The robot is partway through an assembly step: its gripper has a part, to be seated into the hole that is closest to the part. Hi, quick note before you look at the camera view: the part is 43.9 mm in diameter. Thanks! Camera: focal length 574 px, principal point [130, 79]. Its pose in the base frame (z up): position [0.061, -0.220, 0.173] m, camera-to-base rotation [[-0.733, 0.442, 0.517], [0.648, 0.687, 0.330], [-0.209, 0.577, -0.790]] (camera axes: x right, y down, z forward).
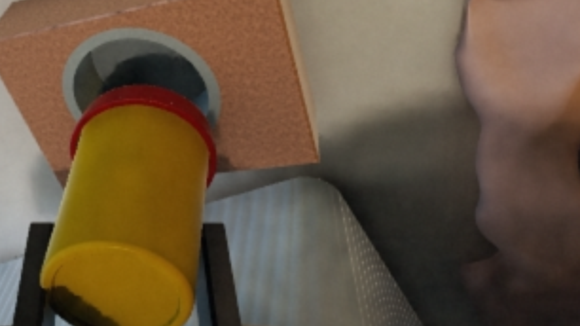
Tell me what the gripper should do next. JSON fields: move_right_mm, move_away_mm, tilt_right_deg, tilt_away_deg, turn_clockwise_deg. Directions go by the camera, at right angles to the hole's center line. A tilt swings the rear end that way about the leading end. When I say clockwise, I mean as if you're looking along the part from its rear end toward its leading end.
{"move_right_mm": -5.8, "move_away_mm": -4.4, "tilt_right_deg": -3, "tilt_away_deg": 3, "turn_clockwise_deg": 0}
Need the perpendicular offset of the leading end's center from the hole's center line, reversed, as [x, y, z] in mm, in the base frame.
[-0.1, -7.3, 0.0]
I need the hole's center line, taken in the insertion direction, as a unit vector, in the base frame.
[0.00, 0.00, -1.00]
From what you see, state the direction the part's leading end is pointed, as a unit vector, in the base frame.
[0.07, -0.02, -1.00]
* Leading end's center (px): [145, 139]
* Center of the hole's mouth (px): [139, 97]
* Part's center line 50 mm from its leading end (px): [120, 273]
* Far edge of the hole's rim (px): [125, 145]
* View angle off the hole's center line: 39 degrees
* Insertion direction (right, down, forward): [0.21, -0.58, 0.79]
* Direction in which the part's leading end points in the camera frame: [0.15, -0.55, 0.82]
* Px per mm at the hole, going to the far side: 2.4
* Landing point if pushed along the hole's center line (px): [153, 112]
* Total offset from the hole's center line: 7.3 mm
